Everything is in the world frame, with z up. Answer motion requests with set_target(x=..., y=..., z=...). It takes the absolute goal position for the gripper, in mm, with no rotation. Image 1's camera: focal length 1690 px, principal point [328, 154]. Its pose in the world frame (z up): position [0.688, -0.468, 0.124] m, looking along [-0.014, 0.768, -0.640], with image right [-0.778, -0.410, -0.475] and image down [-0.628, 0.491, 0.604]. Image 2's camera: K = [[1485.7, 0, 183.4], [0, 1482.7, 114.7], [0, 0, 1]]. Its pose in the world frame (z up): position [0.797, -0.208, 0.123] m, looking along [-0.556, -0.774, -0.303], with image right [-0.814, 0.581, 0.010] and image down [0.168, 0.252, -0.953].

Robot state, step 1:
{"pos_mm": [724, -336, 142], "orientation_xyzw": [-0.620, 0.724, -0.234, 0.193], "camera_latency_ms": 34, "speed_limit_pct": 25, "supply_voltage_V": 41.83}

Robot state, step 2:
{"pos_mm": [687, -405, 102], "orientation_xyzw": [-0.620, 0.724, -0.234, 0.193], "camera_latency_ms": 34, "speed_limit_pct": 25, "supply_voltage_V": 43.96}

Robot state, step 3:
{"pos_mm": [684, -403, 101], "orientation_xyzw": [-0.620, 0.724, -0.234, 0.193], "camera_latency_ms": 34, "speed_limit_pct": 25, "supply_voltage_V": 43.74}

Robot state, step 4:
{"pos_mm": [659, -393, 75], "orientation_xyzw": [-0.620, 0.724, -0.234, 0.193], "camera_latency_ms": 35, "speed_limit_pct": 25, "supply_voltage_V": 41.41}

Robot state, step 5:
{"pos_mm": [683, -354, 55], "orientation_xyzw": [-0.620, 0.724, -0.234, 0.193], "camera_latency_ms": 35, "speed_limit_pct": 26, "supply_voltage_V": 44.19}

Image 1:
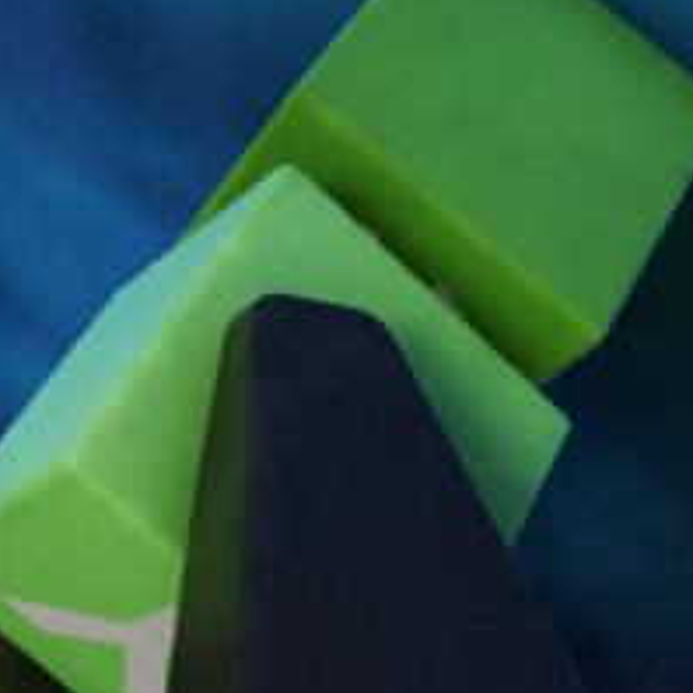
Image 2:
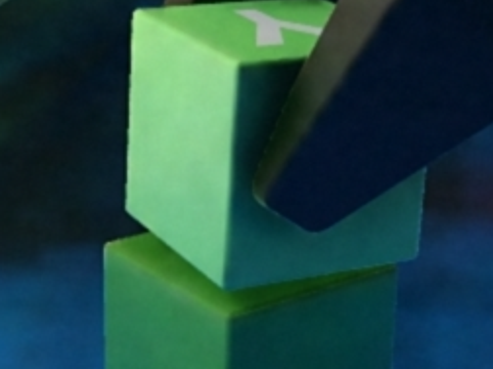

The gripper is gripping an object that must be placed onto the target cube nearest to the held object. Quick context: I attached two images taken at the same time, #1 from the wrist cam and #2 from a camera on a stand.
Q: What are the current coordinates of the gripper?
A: [683, -354, 55]
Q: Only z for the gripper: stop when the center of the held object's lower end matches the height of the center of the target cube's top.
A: set_target(x=683, y=-354, z=52)
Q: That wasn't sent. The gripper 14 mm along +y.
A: set_target(x=683, y=-340, z=55)
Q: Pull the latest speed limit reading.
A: 26%
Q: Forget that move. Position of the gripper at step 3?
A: [684, -403, 101]
